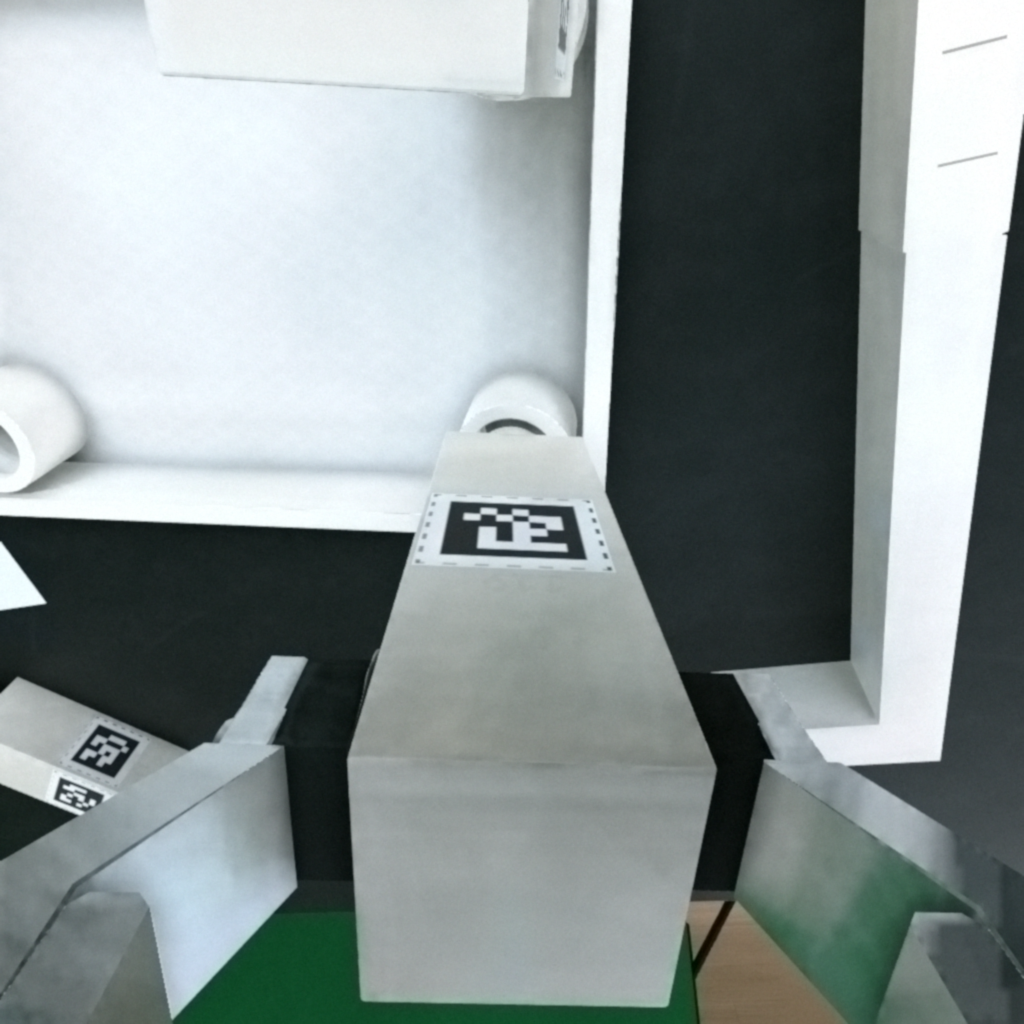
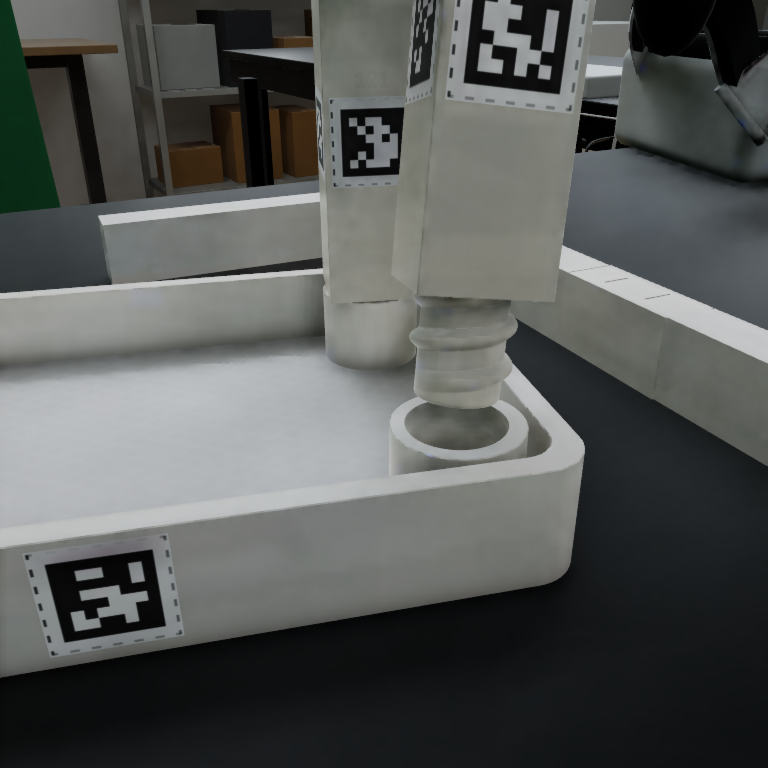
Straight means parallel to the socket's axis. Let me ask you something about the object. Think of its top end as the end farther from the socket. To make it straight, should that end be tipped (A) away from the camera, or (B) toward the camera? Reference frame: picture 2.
B

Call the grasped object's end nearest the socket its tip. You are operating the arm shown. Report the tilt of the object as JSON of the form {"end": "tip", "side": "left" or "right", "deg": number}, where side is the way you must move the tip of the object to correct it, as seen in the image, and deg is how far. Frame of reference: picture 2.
{"end": "tip", "side": "right", "deg": 4}

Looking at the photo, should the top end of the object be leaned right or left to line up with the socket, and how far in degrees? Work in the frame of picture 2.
Left, 4°

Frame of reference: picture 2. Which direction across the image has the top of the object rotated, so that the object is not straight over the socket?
Right

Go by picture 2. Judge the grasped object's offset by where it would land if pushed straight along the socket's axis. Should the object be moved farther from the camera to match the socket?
No
